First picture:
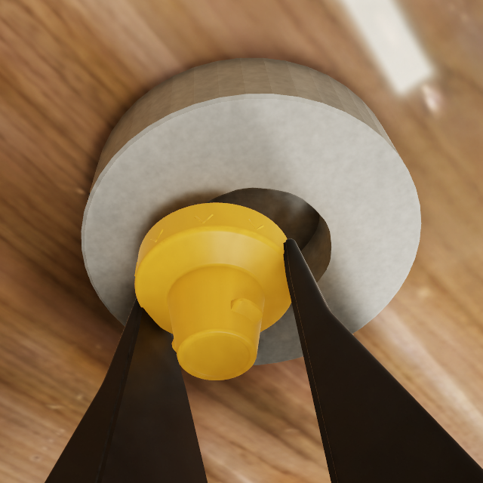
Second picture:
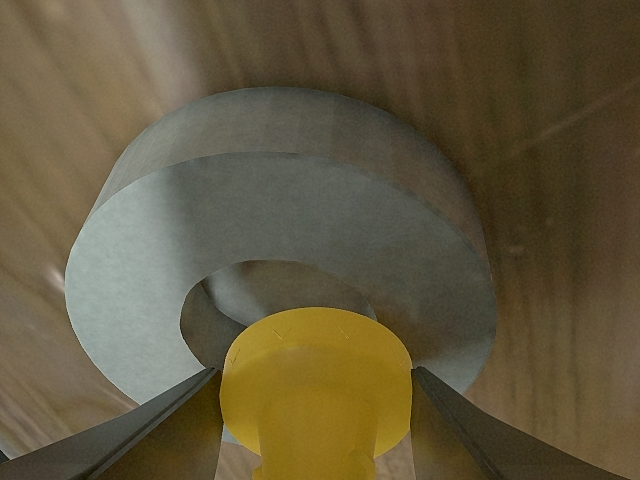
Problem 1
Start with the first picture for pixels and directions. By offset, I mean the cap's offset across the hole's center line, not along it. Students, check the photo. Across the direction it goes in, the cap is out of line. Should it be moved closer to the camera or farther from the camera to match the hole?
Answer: Farther
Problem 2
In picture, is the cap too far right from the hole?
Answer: No
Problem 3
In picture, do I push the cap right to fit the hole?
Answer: Yes
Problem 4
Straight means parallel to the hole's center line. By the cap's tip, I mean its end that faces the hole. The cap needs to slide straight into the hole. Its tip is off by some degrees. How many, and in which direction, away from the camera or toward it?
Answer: 3 degrees, toward the camera.
